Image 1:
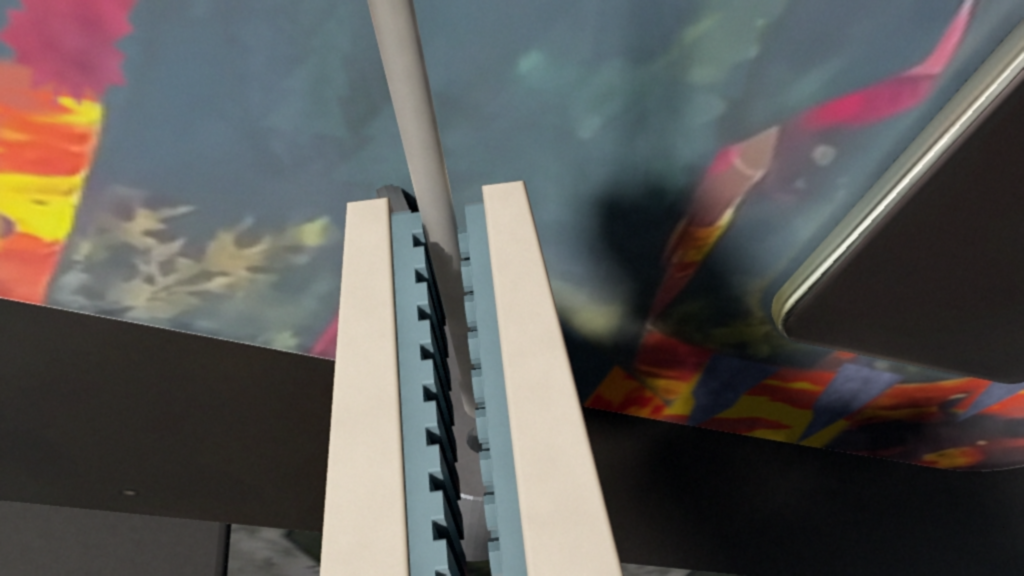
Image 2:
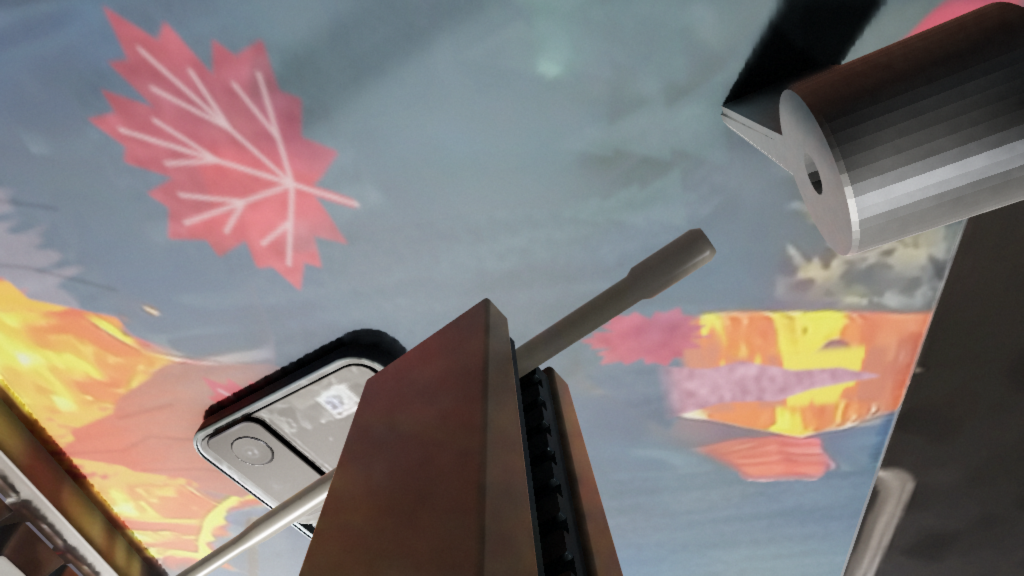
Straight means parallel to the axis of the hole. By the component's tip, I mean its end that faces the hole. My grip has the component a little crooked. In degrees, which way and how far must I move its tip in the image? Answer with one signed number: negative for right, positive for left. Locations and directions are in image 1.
9°
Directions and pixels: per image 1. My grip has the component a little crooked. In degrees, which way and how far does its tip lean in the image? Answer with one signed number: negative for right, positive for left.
-9°
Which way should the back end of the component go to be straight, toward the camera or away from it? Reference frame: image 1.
Away from the camera, by 11°.
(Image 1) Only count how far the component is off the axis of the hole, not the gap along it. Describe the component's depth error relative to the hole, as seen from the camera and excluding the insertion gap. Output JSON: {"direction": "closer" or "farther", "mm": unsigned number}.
{"direction": "closer", "mm": 3.3}
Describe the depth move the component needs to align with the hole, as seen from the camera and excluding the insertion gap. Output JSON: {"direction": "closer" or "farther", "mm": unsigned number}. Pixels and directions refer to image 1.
{"direction": "farther", "mm": 3.3}
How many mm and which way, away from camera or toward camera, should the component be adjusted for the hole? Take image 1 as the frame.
3.3 mm away from the camera.
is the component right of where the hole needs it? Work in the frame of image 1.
no
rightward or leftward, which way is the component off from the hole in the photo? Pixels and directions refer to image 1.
leftward
